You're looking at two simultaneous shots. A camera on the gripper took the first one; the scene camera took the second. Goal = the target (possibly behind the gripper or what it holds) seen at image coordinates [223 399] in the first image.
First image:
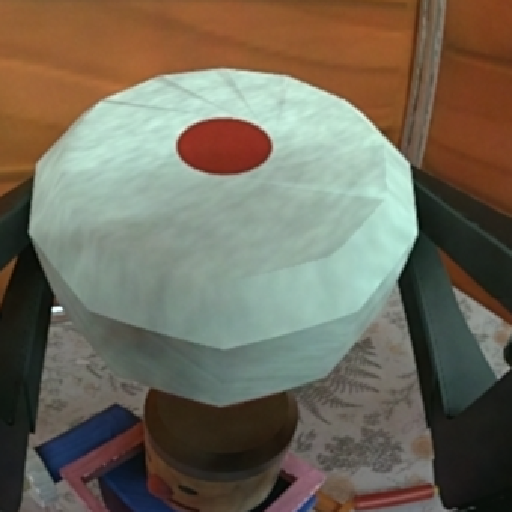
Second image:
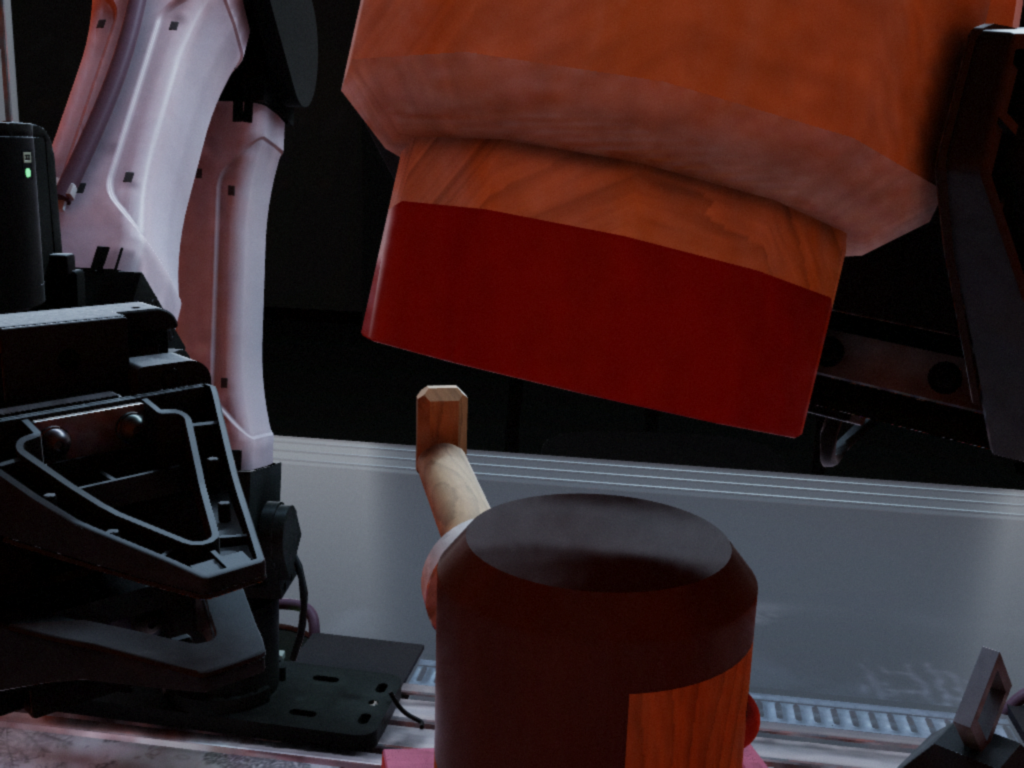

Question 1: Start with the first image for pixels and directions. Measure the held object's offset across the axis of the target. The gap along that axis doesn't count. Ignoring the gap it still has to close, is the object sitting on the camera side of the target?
No
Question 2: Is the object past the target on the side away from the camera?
Yes
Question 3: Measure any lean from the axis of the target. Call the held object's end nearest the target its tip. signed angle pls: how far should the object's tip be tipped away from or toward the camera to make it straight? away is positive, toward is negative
-16°
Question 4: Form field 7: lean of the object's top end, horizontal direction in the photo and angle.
Left, 2°
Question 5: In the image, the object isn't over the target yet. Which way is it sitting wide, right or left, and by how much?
Left, 3.8 mm
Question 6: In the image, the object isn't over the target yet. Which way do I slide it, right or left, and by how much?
Right, 3.8 mm
